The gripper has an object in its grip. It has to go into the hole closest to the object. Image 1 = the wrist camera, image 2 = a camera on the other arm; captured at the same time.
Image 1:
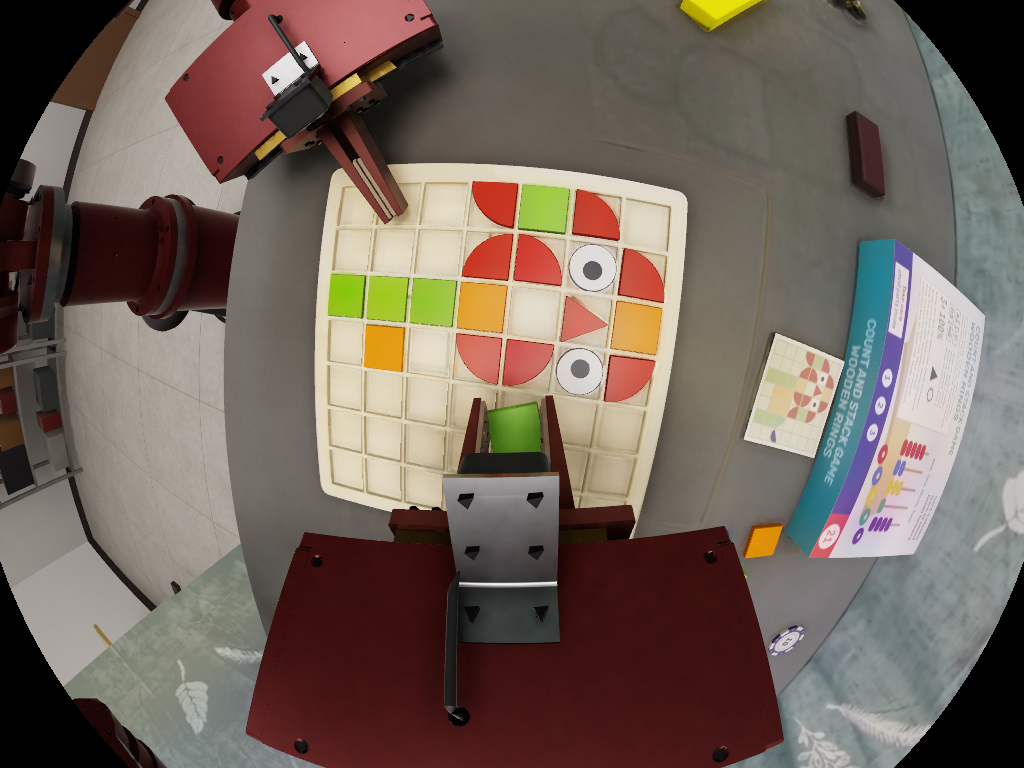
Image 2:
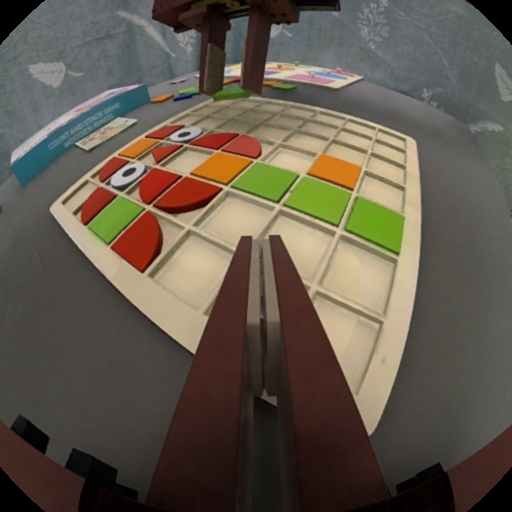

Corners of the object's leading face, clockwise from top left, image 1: (485, 410), (537, 401), (546, 450), (496, 458)
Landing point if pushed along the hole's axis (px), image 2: (238, 124)
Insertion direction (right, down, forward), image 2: [0.04, 0.58, 0.81]
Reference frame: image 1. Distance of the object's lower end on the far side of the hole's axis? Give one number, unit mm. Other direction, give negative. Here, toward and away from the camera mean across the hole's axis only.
0.1
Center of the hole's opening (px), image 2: (238, 124)
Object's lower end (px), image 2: (236, 95)
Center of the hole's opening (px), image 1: (521, 417)
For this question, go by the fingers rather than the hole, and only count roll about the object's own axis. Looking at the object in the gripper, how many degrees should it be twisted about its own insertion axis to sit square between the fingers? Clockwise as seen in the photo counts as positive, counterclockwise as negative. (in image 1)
9°
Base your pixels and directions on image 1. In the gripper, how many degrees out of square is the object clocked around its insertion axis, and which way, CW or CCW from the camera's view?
9° CCW
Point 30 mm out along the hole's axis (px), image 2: (235, 89)
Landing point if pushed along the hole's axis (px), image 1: (520, 417)
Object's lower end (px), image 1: (516, 430)
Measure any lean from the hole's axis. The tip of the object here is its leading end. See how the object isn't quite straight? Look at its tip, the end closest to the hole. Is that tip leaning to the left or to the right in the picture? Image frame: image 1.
Left
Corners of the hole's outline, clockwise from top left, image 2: (214, 128), (235, 117), (262, 121), (243, 133)
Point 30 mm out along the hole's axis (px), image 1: (515, 433)
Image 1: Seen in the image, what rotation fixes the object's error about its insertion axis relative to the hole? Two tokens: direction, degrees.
clockwise 18
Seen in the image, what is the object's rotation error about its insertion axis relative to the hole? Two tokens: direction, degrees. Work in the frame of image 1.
anticlockwise 18
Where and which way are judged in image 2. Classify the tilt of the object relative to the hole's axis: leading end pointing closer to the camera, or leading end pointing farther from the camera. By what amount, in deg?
Closer, 2°
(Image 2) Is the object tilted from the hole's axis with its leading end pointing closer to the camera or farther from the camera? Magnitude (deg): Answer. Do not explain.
Closer, 2°
